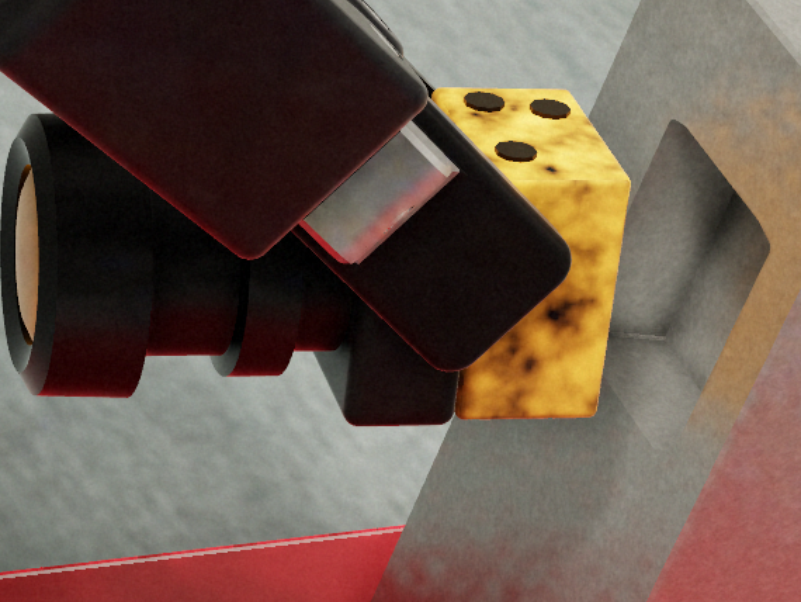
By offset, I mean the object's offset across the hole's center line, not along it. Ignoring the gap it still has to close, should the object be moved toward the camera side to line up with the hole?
Yes
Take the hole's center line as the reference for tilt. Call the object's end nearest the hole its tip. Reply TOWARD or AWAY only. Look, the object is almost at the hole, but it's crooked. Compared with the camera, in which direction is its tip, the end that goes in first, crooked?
TOWARD
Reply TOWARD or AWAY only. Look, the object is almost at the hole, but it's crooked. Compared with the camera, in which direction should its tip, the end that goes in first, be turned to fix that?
AWAY
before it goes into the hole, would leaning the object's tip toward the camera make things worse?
yes
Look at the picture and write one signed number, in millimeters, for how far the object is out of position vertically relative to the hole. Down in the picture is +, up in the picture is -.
-3 mm
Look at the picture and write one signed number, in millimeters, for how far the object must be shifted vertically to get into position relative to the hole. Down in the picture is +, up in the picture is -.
+3 mm
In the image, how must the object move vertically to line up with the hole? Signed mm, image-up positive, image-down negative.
-3 mm
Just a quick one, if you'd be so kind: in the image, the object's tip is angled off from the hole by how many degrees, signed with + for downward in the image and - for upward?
-5.7°
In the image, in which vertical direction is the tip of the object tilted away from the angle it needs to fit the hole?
Up
